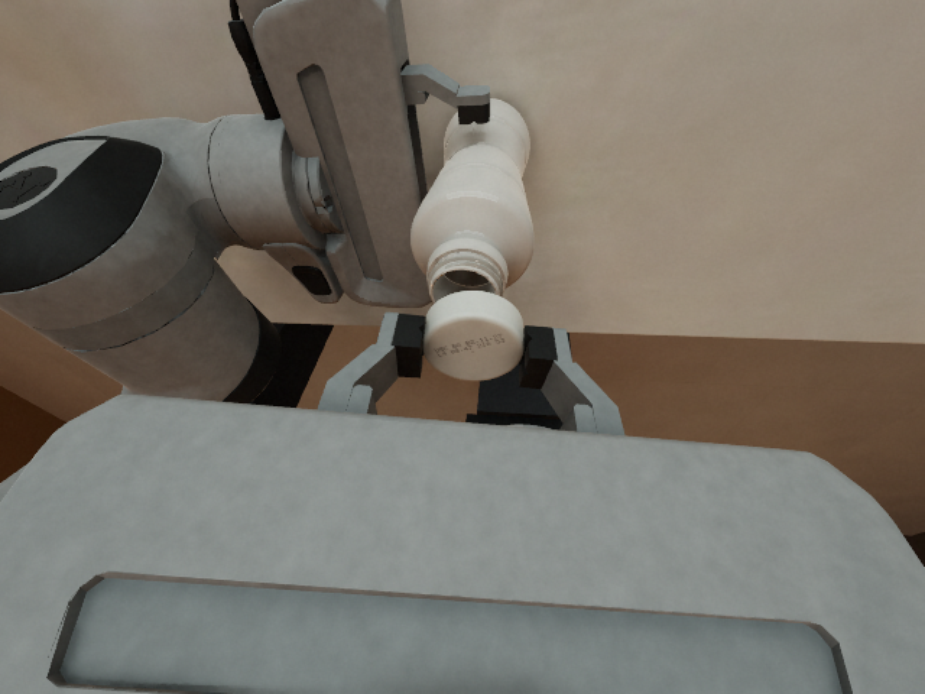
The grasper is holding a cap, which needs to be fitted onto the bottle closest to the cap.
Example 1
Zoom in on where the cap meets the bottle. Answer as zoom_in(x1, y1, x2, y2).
zoom_in(350, 160, 560, 370)
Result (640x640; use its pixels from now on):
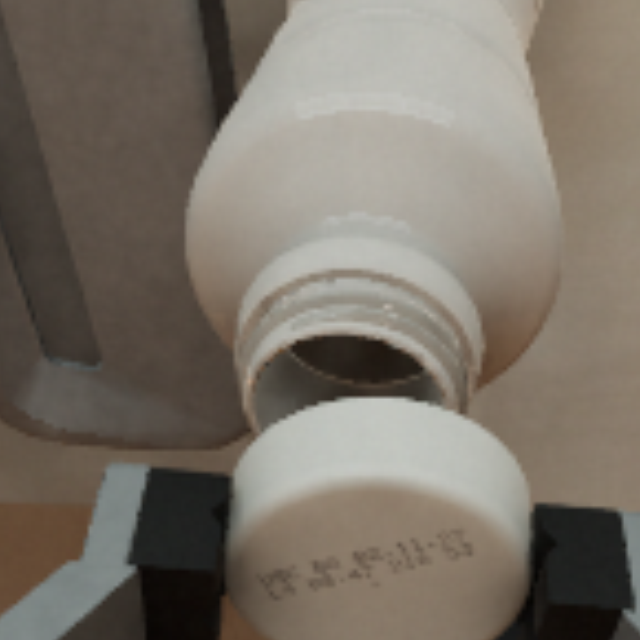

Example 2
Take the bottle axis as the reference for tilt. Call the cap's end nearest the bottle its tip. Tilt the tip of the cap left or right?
Right

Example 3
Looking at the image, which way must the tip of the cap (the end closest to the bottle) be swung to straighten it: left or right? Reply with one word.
right

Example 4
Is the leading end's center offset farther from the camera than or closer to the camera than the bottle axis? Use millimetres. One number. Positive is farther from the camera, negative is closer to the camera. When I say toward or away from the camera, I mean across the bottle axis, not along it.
-11.3

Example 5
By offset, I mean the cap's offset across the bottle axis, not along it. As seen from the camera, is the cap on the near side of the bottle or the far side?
near

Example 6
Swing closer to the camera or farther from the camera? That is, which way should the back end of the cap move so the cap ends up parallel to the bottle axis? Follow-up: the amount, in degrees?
farther, 1 degree

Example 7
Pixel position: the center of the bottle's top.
[348, 414]

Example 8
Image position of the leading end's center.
[378, 510]

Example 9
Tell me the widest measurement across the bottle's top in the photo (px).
216 px

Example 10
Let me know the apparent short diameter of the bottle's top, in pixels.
162 px

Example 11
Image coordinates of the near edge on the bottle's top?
[358, 327]

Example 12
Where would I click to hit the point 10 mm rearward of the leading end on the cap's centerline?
[376, 568]

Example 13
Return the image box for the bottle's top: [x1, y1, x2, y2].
[242, 326, 457, 491]

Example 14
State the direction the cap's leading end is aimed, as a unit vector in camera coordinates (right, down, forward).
[0.05, -0.75, 0.66]

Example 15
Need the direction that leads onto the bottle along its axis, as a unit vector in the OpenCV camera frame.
[0.11, -0.76, 0.64]

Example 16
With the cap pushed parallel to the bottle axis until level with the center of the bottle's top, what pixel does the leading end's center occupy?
[395, 363]

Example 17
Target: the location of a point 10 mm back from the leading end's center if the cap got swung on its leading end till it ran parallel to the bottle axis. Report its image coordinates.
[371, 569]
